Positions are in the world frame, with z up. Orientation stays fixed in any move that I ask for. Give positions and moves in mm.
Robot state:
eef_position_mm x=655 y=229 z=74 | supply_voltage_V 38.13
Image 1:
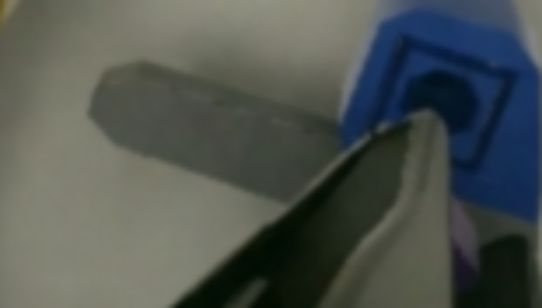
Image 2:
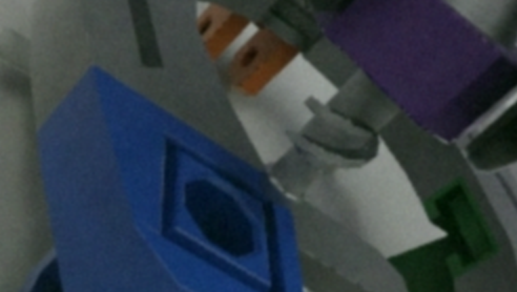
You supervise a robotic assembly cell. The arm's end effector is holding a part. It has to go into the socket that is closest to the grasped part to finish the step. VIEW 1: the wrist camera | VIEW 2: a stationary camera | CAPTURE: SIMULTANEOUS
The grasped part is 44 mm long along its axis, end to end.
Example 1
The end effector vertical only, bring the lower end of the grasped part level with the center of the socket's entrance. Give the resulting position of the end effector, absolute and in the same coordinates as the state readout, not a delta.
x=655 y=229 z=71
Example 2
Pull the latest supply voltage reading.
38.13 V
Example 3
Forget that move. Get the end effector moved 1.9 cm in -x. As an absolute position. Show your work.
Now at x=655 y=229 z=74
Move by x=-19 y=0 z=0
x: 655 - 19 = 636
y: 229 + 0 = 229
z: 74 + 0 = 74
Answer: x=636 y=229 z=74
